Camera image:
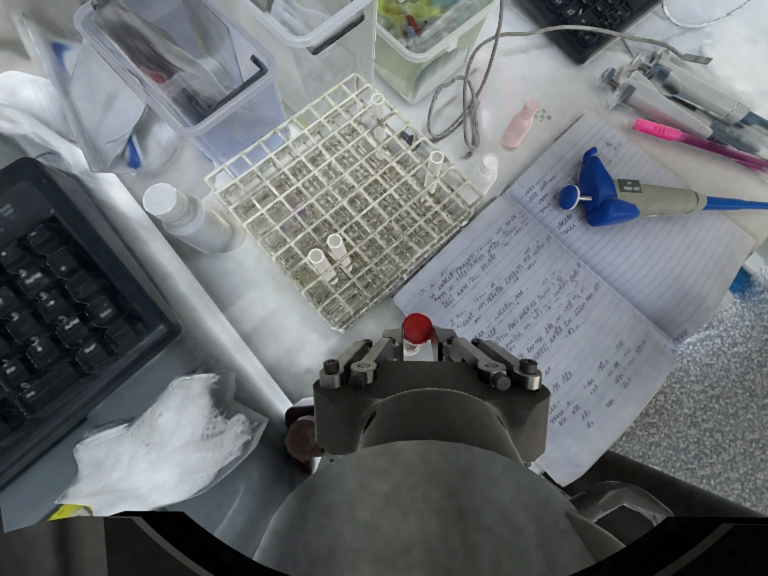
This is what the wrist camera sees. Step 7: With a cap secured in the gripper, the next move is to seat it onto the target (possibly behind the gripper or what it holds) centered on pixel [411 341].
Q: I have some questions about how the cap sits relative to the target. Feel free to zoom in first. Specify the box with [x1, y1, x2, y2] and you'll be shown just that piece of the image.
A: [370, 280, 470, 380]
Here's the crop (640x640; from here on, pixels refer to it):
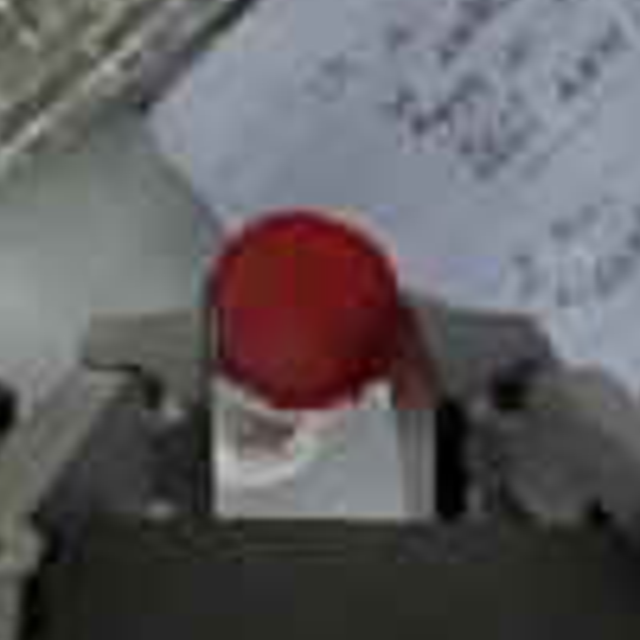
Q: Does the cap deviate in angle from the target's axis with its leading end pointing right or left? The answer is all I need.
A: right
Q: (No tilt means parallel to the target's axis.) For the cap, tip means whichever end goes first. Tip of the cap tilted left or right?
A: Right
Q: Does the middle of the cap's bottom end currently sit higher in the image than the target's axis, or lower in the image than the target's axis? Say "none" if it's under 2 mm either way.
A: higher
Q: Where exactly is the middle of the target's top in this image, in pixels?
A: (265, 392)
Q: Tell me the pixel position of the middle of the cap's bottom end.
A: (298, 323)
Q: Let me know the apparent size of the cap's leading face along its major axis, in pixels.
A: 196
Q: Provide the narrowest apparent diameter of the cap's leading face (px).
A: 191
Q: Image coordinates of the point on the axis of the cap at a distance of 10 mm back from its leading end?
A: (300, 312)
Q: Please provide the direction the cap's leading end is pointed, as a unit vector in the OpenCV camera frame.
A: [0.08, 0.26, 0.96]
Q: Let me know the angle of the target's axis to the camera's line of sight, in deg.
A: 7
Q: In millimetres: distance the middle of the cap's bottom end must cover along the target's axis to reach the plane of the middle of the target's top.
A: Can't tell exactly from nearly end-on: about 8 to 35 mm. A side view would settle it.
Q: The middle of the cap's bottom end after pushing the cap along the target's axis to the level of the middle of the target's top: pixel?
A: (278, 333)
